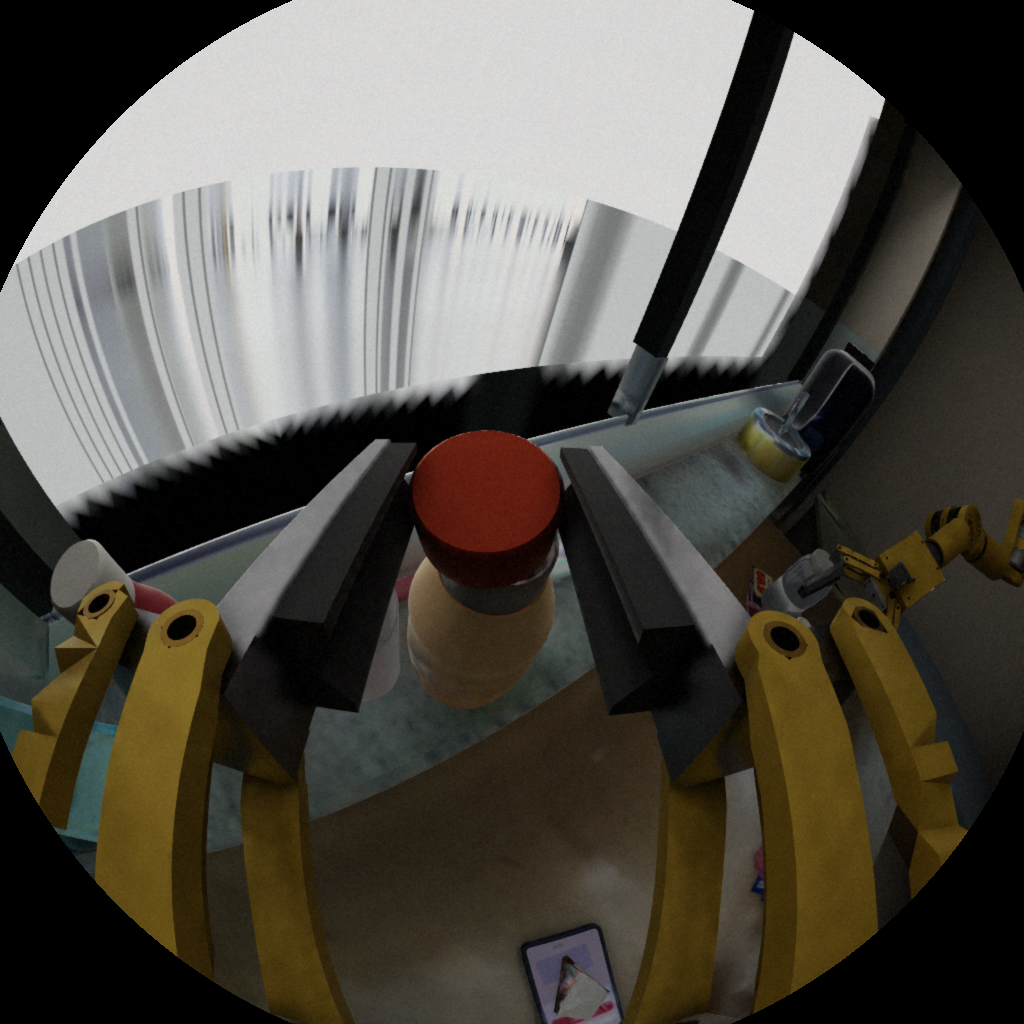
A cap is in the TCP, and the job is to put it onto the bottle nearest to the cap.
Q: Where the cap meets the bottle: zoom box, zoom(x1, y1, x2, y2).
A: zoom(370, 450, 620, 700)
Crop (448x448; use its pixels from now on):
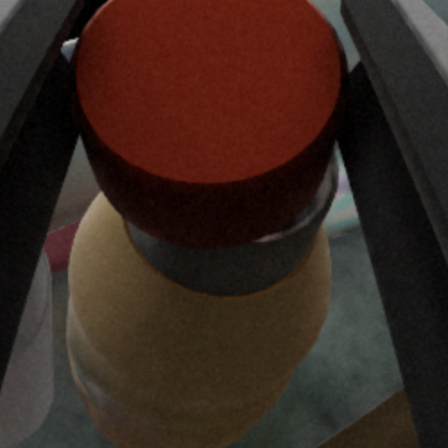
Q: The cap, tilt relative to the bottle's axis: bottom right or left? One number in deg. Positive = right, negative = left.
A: 7
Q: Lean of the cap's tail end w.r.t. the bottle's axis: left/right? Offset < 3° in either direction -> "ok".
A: left
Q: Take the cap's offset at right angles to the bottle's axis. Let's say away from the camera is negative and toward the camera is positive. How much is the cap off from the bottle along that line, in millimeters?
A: +1 mm
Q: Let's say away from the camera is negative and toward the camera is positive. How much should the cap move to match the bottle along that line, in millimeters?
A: -1 mm
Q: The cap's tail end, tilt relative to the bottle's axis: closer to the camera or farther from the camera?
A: closer
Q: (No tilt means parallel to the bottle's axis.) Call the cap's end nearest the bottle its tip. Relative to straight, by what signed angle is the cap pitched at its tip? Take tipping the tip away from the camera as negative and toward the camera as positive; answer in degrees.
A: -11°
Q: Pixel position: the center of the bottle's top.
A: (238, 155)
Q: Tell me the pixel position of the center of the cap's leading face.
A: (209, 133)
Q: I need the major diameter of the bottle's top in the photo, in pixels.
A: 209 px
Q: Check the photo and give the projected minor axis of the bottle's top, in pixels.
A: 165 px
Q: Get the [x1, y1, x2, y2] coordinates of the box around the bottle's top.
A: [131, 77, 339, 248]
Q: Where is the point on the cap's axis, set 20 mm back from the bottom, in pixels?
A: (208, 62)
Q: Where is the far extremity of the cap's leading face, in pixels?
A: (236, 38)
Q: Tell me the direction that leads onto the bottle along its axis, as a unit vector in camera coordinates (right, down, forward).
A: [-0.21, 0.64, 0.74]
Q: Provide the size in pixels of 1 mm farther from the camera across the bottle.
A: 4.6
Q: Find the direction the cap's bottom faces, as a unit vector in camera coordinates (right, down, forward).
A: [-0.05, 0.52, 0.85]
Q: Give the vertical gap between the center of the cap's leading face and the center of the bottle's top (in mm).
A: 5 mm
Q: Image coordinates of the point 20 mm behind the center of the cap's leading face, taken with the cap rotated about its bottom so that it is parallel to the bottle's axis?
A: (232, 46)
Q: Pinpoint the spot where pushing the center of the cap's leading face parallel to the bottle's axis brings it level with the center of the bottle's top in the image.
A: (204, 151)
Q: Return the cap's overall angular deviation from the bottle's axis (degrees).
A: 13°
